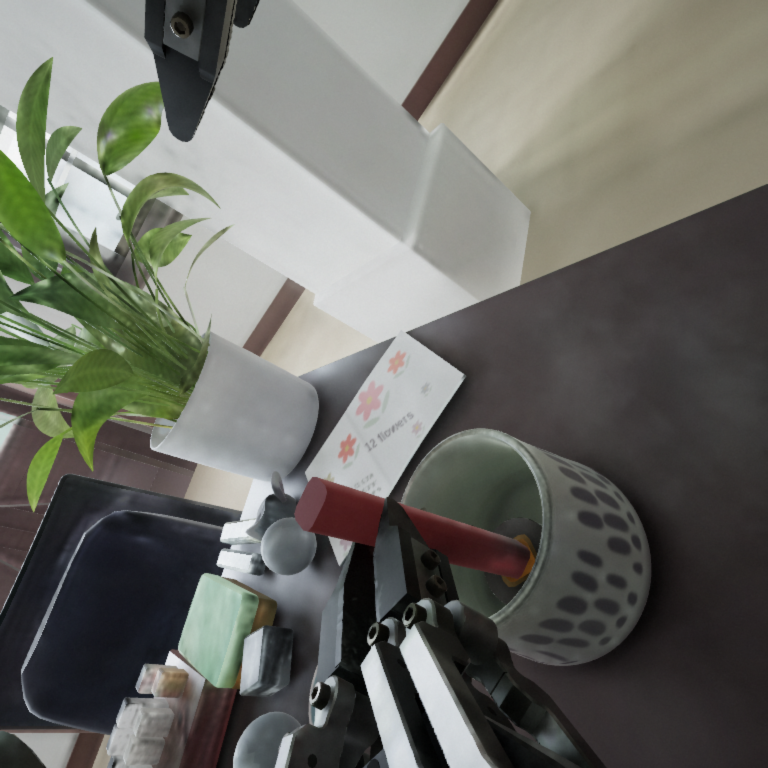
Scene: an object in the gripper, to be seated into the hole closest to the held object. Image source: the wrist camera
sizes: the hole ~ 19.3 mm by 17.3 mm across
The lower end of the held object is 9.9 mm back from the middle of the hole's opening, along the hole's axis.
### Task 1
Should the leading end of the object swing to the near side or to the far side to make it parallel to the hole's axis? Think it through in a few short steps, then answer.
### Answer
If it were straight, the object would be seen about 36° from end-on
It's seen about 34° from end-on
Its back end leans 36 - 34 = 2° to the near side, so its leading end points to the far side
So: Near side
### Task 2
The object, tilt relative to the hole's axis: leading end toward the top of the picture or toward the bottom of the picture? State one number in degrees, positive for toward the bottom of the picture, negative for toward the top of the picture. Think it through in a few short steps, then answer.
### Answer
Leading end at [514, 558]
50 mm back along its center line: [447, 540]
If it were straight, that would be at [444, 535]
The difference has a component of 3.7 px toward the bottom of the picture
At about 2.42 px/mm, that's 3.7 / 2.42 = 1.5 mm
Its back end leans asin(1.5 / 50) = 2° that way, so its leading end points toward the top of the picture
So: -2
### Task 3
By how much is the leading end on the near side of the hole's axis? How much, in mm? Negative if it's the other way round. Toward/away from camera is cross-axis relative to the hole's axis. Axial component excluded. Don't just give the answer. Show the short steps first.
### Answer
Leading end at [514, 558], hole at [516, 560]
Gap along the axis ≈ 9.9 mm
Pushed straight in, it lands at [526, 562]
Its miss has a component of 9.9 px to the near side
Scale that way ≈ 1.73 px/mm
Offset = 9.9 / 1.73 = 5.7 mm
So: 5.7
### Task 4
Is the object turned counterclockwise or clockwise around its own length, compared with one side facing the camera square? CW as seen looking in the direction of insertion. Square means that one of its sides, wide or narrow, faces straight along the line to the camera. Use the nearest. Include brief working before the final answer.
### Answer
Across its leading end, its midline runs from [507, 573] to [521, 543]
Square to the camera, that would run from [511, 576] to [517, 541]
So it's rolled about 19° clockwise
So: Clockwise
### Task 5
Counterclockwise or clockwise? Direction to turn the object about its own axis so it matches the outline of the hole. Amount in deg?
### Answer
Clockwise, 31 degrees
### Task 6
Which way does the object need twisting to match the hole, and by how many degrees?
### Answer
Clockwise, 31°
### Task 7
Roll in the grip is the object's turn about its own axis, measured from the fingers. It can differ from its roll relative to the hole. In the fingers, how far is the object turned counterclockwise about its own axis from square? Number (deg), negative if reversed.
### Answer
20
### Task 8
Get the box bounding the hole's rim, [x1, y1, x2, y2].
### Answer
[499, 539, 535, 581]
